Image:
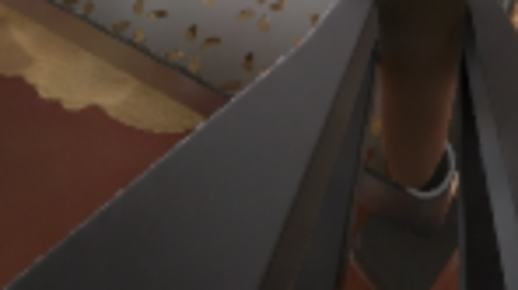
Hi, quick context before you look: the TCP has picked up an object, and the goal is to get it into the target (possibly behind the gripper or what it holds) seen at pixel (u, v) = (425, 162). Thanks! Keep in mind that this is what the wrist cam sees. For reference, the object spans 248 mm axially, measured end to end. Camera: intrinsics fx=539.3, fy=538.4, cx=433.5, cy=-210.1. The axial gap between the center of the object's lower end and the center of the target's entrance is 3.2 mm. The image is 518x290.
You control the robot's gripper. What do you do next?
Tilt the object's rear end 5° farther from the camera, pivoting on its lower end. Move the object 3.8 mm right and 0.9 mm farther from the camera. Then push it straight in.
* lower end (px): x=412, y=160
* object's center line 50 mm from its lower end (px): x=416, y=90
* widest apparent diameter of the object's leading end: 56 px
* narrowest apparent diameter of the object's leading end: 47 px
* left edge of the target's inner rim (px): x=401, y=161
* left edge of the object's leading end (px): x=388, y=159
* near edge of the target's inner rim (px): x=424, y=190
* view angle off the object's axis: 15°
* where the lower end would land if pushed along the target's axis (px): x=412, y=165
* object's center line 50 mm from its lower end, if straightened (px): x=414, y=71
